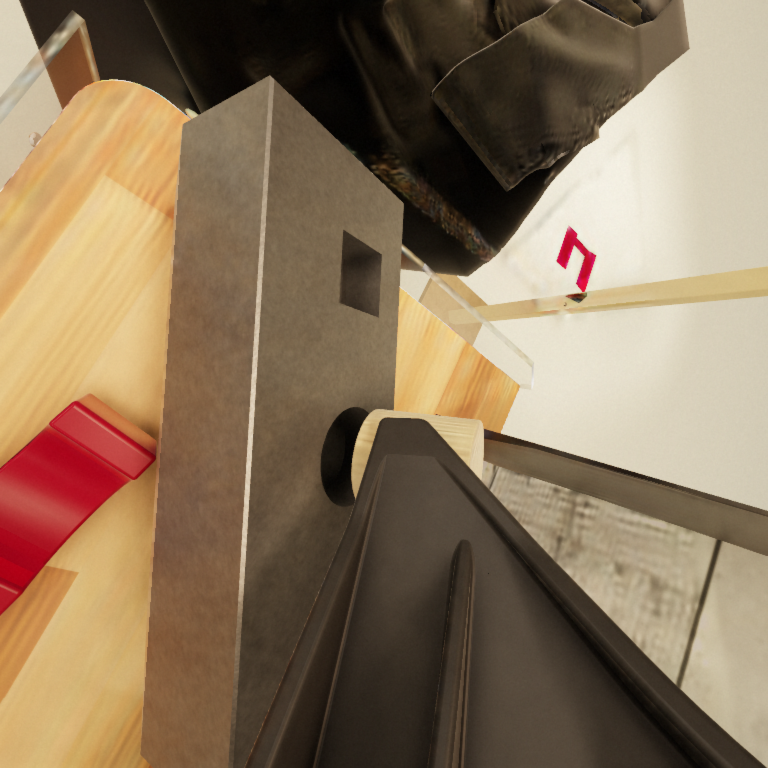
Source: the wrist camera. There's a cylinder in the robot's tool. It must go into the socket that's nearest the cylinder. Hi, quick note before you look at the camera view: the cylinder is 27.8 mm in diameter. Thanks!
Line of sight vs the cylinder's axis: 68.2°
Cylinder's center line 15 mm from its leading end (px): [422, 464]
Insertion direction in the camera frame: [-0.85, -0.03, 0.52]

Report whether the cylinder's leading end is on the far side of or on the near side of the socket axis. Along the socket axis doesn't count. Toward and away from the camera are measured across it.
Far side

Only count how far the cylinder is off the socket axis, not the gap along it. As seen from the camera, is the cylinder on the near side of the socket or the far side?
far
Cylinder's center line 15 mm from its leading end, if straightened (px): [419, 463]
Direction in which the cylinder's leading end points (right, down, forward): [-0.93, -0.08, 0.36]
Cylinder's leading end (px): [372, 456]
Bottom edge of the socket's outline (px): [344, 506]

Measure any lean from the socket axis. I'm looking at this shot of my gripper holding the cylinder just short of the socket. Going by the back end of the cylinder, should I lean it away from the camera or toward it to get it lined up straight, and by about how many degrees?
Toward the camera, 10.3°
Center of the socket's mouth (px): [353, 456]
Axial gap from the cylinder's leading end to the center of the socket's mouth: 5.4 mm

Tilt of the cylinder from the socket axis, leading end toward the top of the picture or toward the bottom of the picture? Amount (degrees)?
0.5° up
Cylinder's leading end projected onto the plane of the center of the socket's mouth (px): [356, 454]
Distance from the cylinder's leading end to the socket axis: 1.9 mm
